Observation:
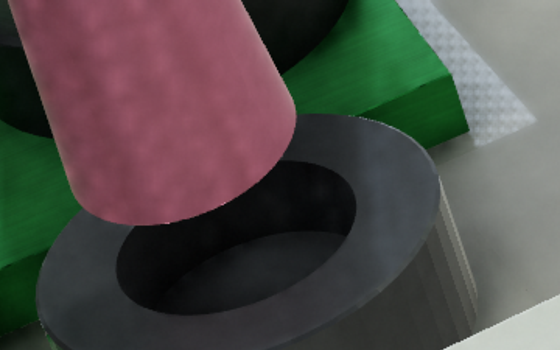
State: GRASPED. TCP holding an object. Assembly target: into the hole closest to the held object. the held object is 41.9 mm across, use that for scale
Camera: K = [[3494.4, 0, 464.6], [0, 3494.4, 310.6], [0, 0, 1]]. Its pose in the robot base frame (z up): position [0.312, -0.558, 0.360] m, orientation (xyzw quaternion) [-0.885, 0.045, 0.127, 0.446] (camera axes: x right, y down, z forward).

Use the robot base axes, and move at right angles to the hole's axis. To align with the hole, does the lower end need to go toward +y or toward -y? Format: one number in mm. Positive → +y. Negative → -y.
-1.5
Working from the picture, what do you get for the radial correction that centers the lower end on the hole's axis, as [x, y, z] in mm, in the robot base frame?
[3.6, -1.5, 0.0]
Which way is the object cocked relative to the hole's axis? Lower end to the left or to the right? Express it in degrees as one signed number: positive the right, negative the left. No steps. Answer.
2
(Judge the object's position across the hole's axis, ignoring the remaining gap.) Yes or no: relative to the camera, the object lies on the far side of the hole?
Yes
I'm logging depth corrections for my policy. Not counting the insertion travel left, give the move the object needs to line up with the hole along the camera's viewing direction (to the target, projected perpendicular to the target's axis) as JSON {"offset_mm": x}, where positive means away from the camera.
{"offset_mm": -2.5}
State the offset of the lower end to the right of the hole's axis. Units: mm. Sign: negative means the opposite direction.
-3.0
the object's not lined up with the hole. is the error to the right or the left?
to the left
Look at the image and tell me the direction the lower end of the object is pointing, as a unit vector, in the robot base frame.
[0.00, 0.09, -1.00]
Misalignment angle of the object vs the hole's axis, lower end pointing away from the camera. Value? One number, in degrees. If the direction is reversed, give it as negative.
5
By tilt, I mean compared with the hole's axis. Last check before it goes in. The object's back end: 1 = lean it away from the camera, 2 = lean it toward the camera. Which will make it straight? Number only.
1
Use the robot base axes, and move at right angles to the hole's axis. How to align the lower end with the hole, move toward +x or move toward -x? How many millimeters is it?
+x, 3.6 mm
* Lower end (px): (182, 145)
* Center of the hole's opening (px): (235, 236)
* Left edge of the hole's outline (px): (117, 281)
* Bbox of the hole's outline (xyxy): [116, 161, 356, 314]
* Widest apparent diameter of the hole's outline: 252 px
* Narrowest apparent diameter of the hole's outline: 135 px
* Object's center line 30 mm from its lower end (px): (126, 13)
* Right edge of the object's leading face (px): (293, 100)
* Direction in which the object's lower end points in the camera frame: [0.27, 0.72, 0.64]
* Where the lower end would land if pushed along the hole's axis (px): (217, 235)
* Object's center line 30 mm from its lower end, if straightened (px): (128, 4)
